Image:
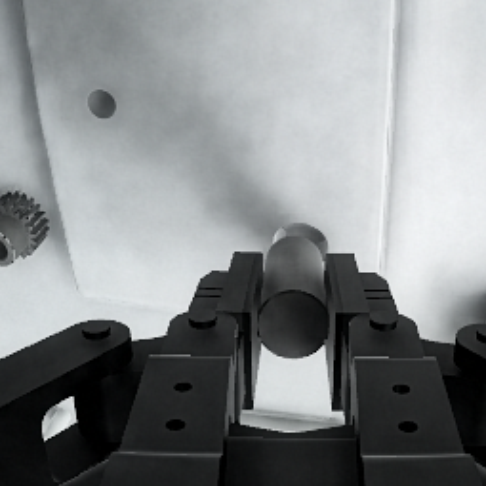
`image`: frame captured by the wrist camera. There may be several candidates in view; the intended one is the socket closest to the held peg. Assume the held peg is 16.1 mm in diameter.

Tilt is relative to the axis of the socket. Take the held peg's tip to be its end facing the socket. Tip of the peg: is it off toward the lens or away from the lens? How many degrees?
Away from the lens, 22°

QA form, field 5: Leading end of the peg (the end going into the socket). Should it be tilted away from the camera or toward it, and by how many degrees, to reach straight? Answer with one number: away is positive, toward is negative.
-22°

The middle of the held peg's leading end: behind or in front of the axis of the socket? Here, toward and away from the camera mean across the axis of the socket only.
in front

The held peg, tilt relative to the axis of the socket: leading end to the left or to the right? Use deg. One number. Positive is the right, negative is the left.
-4

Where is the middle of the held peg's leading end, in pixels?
(293, 262)

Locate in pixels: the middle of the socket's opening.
(300, 246)

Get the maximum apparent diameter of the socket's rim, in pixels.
56 px

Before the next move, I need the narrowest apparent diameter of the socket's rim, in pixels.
45 px

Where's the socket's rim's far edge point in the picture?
(294, 267)

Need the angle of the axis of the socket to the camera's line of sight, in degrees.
36°

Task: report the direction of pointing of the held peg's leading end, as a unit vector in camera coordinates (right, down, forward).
[-0.03, -0.15, 0.99]

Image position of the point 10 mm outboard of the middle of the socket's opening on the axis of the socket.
(295, 266)

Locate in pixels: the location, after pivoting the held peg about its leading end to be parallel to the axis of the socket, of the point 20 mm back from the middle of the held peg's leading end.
(281, 307)

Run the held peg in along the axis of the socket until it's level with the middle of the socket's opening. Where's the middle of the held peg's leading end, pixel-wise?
(300, 239)
